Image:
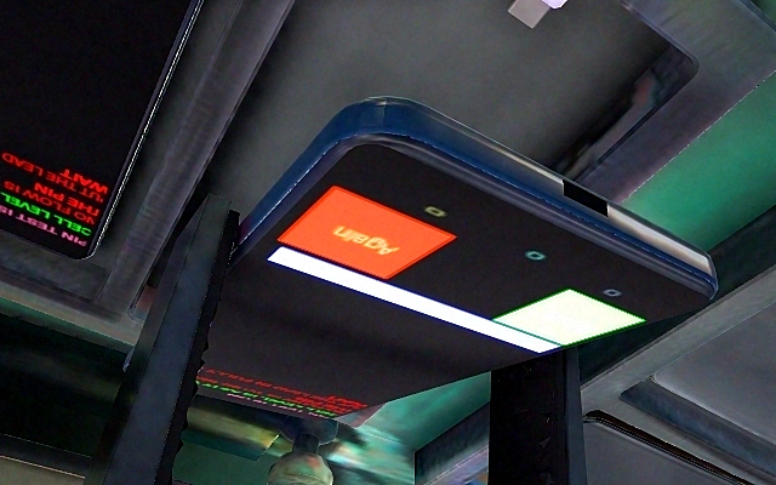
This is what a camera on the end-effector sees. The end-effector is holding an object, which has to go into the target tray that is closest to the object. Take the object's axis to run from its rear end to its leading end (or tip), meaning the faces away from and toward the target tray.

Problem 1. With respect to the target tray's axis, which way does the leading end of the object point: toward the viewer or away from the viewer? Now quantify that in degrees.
toward, 19 degrees
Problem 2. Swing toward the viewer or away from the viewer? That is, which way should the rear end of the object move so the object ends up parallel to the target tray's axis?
toward
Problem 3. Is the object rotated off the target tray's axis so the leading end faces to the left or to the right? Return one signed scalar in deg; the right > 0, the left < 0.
+1
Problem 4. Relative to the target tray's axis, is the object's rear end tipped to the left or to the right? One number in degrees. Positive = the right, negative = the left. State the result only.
-1
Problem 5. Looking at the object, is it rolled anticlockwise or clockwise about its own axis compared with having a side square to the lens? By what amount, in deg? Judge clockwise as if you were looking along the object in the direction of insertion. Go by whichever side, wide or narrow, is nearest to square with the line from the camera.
clockwise, 24 degrees
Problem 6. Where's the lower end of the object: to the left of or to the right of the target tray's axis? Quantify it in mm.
left, 2 mm
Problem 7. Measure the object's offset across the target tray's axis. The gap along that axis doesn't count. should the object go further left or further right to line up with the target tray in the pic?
further right
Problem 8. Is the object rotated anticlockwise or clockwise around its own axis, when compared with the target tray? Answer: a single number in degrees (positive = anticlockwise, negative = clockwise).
-1
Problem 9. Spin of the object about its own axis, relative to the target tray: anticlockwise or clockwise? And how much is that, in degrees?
clockwise, 1 degree
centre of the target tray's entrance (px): (358, 216)
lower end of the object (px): (336, 317)
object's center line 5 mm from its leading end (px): (333, 336)
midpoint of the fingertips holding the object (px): (389, 293)
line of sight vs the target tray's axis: 40 degrees
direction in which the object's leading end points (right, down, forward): [0.10, -0.87, 0.48]
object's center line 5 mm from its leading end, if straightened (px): (334, 333)
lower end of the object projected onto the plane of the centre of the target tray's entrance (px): (349, 216)
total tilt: 20 degrees
